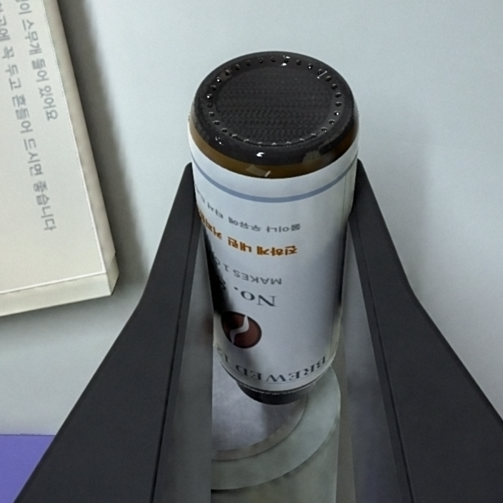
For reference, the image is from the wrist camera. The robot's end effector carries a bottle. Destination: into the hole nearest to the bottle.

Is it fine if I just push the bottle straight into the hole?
Not yet. Swing the bottle's back end 13° away from the camera, pivoting on its leading end. Shift the bottle 10.6 mm left and 4.4 mm away from the camera. Then slide it straight in.
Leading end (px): (276, 365)
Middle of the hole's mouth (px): (226, 393)
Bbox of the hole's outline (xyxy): [157, 344, 295, 450]
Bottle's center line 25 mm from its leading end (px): (275, 293)
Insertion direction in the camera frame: [0.02, 0.80, 0.61]
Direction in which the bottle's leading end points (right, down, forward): [0.01, 0.64, 0.77]

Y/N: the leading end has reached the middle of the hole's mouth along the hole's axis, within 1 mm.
No
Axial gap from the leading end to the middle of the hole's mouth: 12.5 mm
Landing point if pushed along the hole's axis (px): (277, 406)
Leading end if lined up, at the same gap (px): (223, 352)
